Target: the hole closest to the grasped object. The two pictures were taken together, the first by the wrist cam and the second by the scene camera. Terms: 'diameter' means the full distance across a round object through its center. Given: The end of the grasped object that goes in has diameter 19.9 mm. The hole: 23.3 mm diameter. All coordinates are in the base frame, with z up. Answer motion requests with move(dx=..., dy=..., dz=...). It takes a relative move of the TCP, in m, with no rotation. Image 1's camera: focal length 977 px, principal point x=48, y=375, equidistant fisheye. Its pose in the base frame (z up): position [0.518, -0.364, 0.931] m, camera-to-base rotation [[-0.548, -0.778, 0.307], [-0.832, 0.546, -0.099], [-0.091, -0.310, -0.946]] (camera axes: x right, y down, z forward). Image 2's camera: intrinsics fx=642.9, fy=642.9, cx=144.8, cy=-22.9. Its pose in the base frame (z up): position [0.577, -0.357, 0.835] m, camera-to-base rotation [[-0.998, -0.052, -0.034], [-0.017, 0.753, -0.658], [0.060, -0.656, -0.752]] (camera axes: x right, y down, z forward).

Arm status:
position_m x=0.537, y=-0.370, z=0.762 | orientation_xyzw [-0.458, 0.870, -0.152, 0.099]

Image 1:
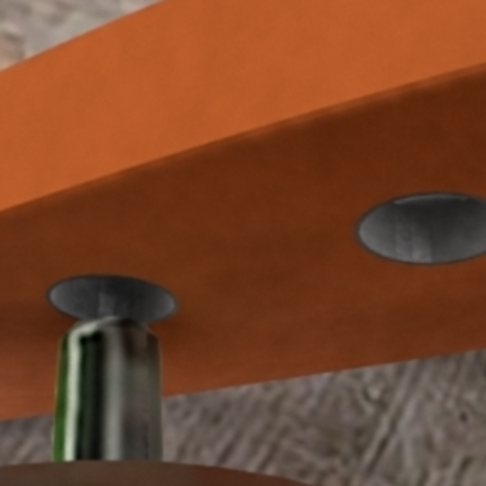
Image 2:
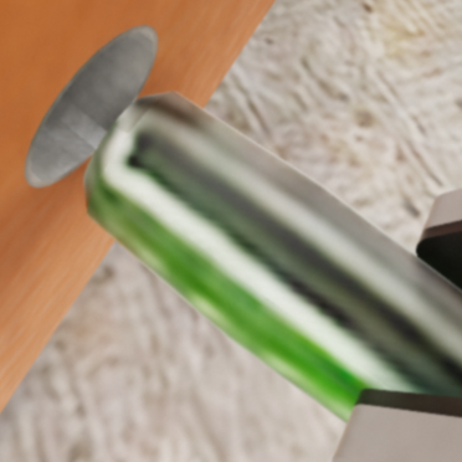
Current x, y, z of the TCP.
x=0.537, y=-0.370, z=0.762

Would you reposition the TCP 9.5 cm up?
move(dx=0.000, dy=0.000, dz=0.095)

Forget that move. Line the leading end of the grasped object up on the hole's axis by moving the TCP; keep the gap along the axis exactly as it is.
move(dx=0.000, dy=0.000, dz=0.004)
